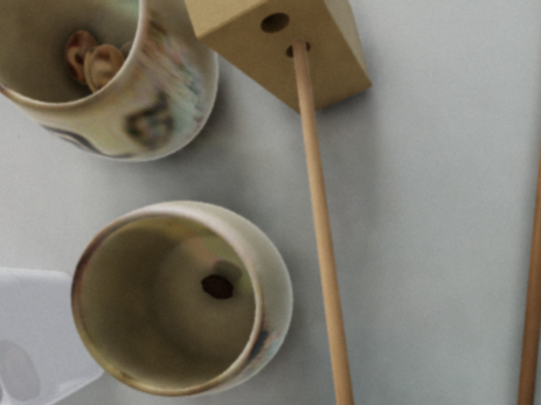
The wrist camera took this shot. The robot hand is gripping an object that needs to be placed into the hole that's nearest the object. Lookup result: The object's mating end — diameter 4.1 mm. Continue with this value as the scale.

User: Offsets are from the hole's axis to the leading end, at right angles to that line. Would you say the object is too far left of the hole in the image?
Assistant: No
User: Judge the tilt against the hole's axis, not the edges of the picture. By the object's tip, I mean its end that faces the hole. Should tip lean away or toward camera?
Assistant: toward
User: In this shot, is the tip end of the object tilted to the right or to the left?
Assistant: It's tilted to the right.
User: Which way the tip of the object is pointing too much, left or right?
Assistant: It points too much to the right.
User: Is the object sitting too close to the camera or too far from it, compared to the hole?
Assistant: Too far
